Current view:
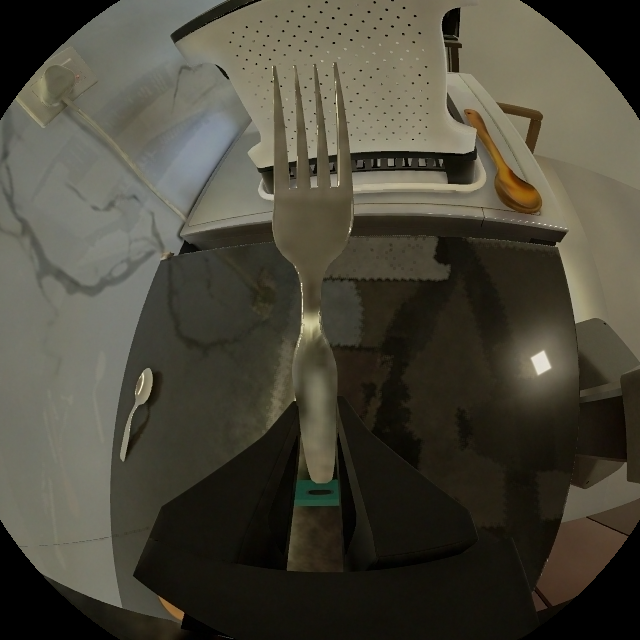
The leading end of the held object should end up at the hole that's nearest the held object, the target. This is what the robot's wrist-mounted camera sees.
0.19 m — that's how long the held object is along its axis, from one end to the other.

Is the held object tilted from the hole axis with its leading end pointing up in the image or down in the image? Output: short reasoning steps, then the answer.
Leading end at (322, 483)
50 mm back along its center line: (318, 428)
If it were straight, that would be at (309, 458)
The difference has a component of 32.0 px up in the image
At about 2.14 px/mm, that's 32.0 / 2.14 = 15.0 mm
Its rear end leans asin(15.0 / 50) = 17° that way, so its leading end points down in the image
So: down
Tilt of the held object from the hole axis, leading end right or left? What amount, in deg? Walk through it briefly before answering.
Leading end at (322, 483)
50 mm back along its center line: (318, 428)
If it were straight, that would be at (309, 458)
The difference has a component of 7.6 px right
At about 2.36 px/mm, that's 7.6 / 2.36 = 3.2 mm
Its rear end leans asin(3.2 / 50) = 4° that way, so its leading end points left
So: 4° left
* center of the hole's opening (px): (319, 492)
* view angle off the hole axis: 12°
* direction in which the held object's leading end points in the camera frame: [0.04, 0.91, 0.42]
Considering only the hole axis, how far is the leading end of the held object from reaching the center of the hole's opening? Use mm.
Hard to tell when looking along the axis: probably 17 to 37 mm. A look from the side would help.
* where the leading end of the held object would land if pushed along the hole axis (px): (326, 492)
